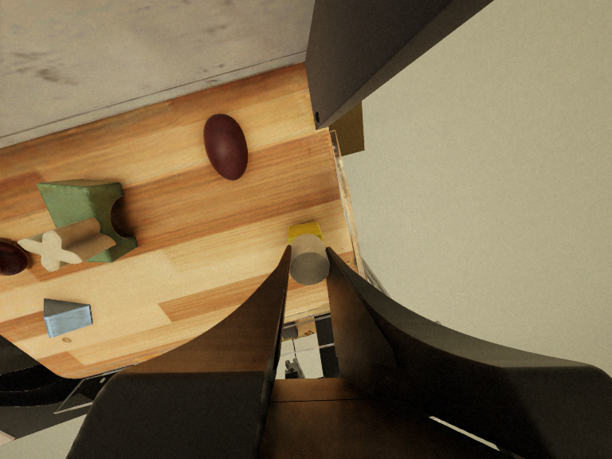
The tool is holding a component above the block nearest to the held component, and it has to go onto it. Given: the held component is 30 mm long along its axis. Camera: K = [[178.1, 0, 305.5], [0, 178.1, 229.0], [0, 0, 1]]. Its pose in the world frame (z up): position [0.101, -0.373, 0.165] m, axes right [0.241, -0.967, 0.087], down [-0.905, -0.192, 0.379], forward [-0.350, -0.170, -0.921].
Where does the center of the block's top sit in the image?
(307, 250)
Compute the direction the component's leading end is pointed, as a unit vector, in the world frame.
[0.02, -0.02, -1.00]
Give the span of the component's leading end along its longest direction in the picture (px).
34
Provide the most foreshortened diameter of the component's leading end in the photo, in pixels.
30
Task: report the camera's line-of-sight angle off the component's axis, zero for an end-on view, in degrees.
29
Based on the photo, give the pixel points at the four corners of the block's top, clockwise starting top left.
(287, 239), (321, 233), (325, 260), (293, 266)
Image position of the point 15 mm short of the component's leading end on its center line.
(308, 258)
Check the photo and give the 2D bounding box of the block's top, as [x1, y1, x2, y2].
[287, 233, 325, 266]
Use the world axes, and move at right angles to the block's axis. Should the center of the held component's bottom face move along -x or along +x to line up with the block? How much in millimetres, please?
2.8 mm -x
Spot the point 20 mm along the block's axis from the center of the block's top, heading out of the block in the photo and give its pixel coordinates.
(309, 263)
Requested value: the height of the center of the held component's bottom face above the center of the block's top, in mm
2.4
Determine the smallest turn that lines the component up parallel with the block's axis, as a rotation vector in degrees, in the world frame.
[1, 1, 0]
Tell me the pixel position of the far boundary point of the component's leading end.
(309, 262)
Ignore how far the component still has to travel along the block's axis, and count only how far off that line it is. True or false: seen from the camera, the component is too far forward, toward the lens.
True
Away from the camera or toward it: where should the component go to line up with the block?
Away from it
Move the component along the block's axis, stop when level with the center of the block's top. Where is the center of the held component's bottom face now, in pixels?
(306, 247)
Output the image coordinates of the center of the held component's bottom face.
(306, 248)
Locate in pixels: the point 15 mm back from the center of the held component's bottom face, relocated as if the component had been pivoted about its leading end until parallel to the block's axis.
(308, 257)
